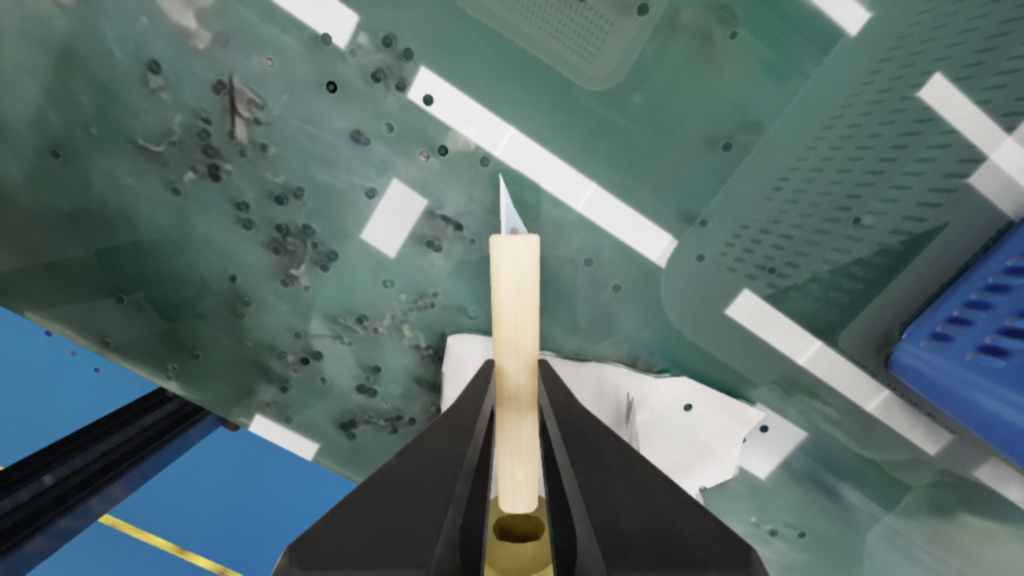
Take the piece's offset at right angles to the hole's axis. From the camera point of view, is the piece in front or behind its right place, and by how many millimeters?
In front, 1.5 mm
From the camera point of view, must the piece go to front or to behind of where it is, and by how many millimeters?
To behind, 1.5 mm
